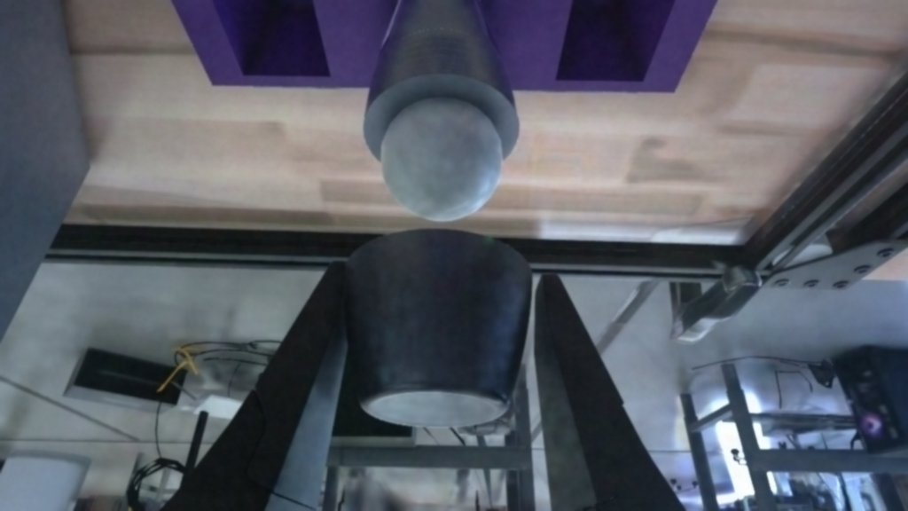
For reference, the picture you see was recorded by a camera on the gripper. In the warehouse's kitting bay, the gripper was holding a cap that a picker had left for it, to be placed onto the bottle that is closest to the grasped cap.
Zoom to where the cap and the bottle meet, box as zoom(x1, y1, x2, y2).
zoom(290, 150, 610, 470)
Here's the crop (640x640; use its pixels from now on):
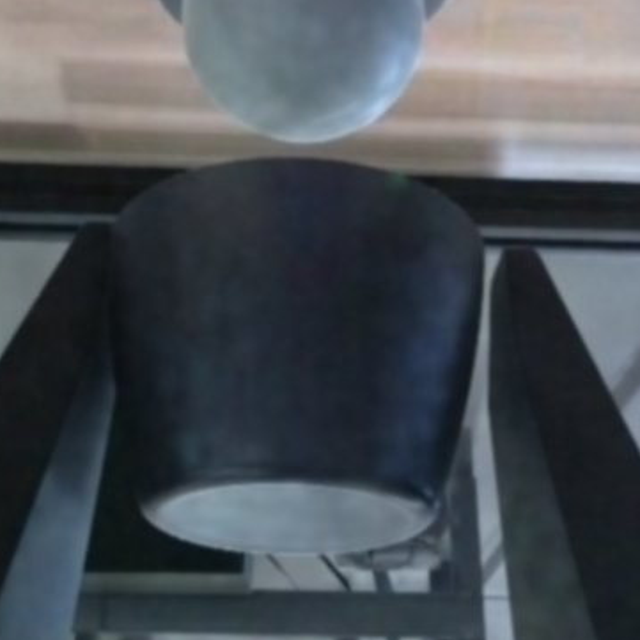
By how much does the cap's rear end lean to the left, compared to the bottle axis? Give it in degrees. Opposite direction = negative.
0
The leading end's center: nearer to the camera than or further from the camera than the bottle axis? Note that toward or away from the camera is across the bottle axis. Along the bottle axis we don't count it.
Further
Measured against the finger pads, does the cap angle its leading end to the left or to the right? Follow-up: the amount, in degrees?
0°
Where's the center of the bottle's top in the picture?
[301, 117]
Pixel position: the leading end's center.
[297, 261]
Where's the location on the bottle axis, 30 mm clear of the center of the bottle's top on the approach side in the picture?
[293, 326]
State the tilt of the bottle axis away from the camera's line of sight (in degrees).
53
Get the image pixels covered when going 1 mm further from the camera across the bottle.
4.6
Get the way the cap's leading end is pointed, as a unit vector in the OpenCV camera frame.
[0.02, -0.85, 0.52]
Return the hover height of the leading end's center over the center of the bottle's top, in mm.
20.6
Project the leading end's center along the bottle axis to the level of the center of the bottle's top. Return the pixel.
[302, 124]
